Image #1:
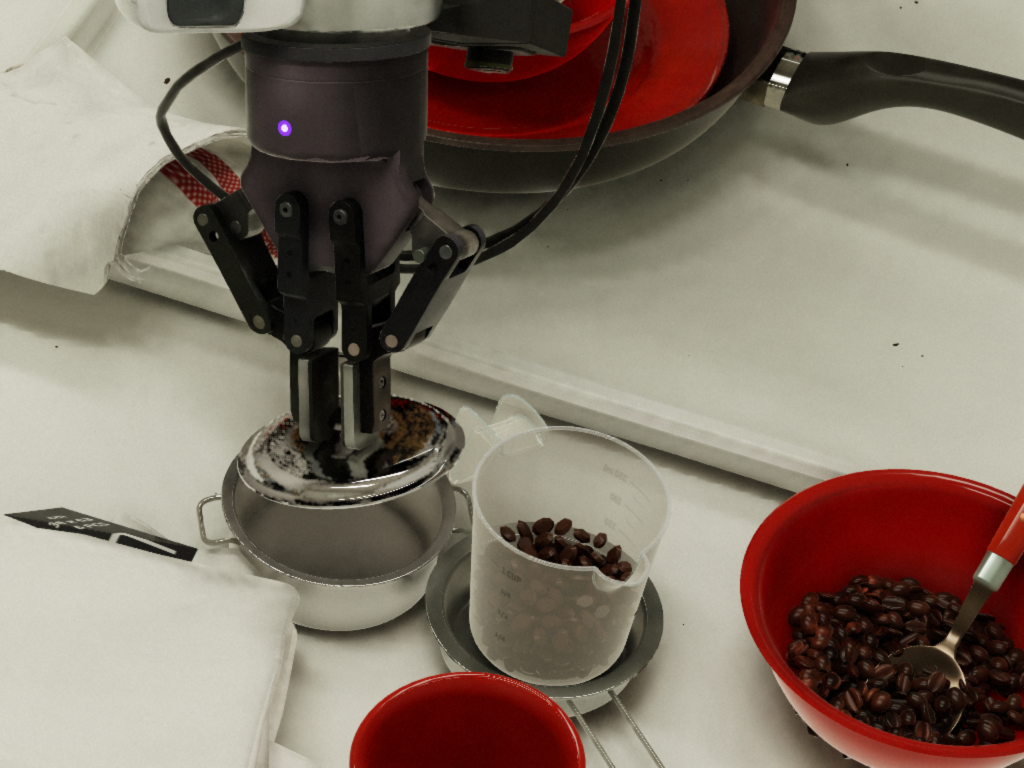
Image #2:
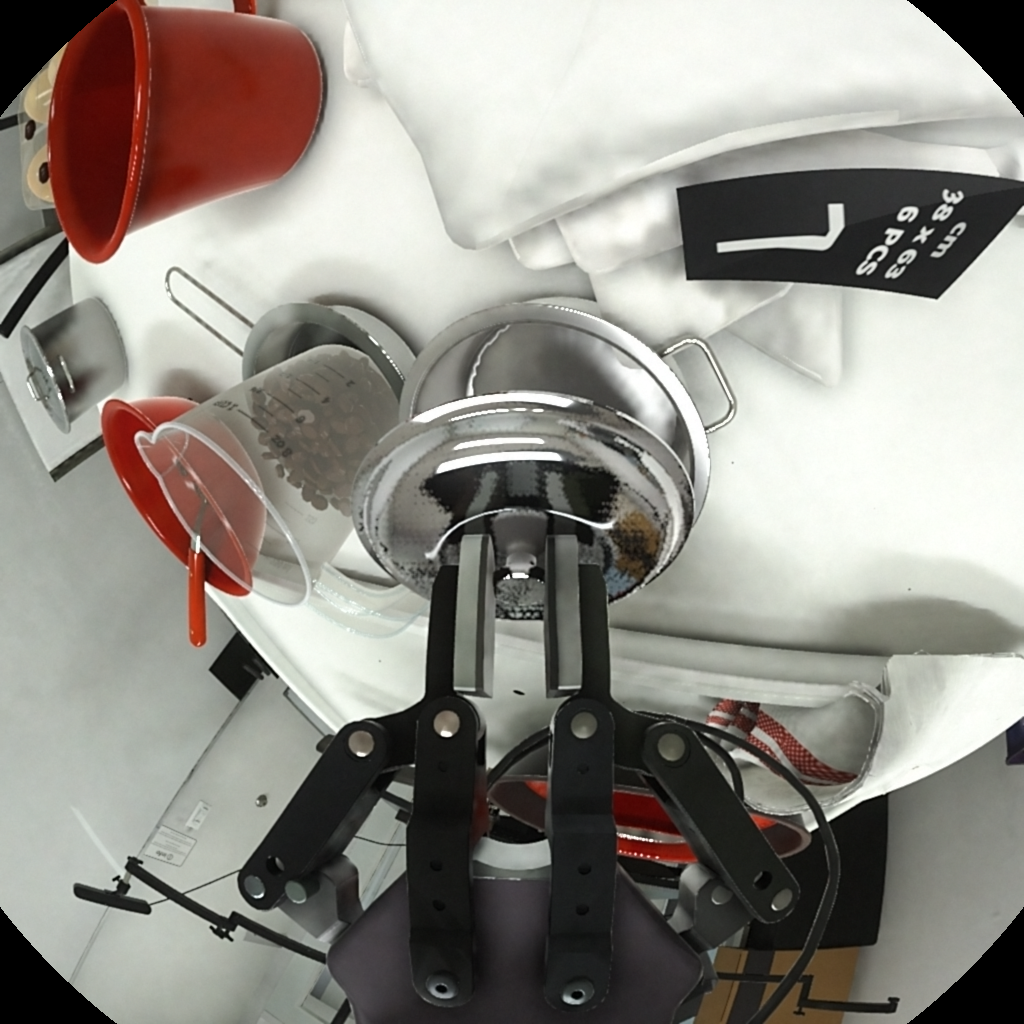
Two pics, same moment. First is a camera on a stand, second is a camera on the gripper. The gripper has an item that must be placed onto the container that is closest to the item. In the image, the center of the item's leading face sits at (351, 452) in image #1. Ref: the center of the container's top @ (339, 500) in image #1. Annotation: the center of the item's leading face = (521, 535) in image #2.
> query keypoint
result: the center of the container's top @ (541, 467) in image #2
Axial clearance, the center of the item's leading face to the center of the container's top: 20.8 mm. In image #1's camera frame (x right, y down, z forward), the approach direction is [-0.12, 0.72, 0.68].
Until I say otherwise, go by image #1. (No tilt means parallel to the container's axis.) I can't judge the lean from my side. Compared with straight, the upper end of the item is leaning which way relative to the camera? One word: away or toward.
away
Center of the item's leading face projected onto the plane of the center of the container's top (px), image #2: (543, 491)
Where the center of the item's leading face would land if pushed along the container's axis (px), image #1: (347, 487)
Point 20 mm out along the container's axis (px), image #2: (518, 508)

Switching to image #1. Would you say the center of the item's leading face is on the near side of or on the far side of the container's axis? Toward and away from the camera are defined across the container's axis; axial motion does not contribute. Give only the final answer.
Far side

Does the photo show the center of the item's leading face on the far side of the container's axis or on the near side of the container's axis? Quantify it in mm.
Far side, 8.7 mm
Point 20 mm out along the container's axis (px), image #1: (343, 467)
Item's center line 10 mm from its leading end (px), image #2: (521, 564)

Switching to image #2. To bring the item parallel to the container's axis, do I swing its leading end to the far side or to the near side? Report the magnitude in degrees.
Far side, 1.7°

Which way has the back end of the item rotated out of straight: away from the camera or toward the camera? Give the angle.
Away from the camera, 1.7°
